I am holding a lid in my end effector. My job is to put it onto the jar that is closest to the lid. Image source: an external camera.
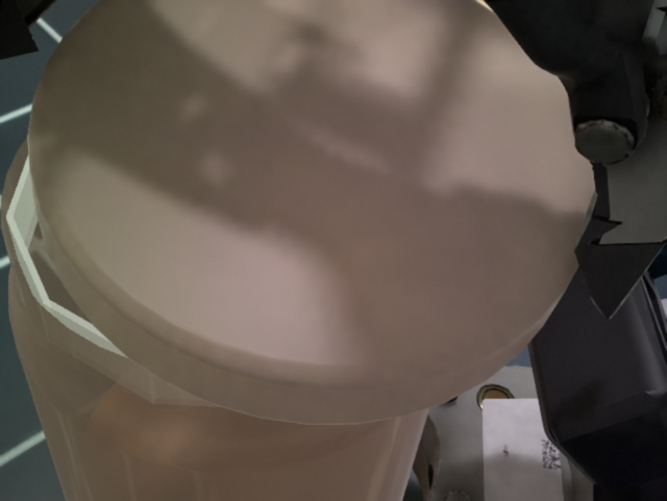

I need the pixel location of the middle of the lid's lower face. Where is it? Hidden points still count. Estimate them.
[312, 181]
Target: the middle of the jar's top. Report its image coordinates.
[239, 190]
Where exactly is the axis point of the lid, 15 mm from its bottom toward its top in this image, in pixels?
[322, 131]
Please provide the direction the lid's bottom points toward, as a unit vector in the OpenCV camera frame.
[-0.15, 0.55, 0.82]
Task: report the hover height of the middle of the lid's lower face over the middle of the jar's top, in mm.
16 mm
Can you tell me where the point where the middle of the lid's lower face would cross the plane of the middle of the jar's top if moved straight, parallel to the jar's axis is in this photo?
[308, 234]
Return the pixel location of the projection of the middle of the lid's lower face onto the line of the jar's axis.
[239, 136]
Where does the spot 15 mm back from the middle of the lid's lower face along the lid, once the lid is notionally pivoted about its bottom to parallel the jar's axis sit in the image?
[317, 123]
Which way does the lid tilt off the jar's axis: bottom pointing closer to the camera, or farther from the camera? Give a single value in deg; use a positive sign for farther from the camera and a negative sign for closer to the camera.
7.6
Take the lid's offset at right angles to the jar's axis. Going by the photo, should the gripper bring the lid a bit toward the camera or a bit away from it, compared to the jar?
A bit away from the camera, 13 mm.
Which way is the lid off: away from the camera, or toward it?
toward
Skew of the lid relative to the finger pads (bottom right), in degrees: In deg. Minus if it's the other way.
0.2
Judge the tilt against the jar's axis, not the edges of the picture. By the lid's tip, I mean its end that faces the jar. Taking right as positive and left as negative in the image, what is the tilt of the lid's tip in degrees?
-3.9°
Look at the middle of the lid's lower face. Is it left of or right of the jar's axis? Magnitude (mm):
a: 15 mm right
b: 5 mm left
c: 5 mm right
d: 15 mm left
a
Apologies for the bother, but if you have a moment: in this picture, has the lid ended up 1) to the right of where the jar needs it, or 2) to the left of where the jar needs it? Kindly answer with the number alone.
1
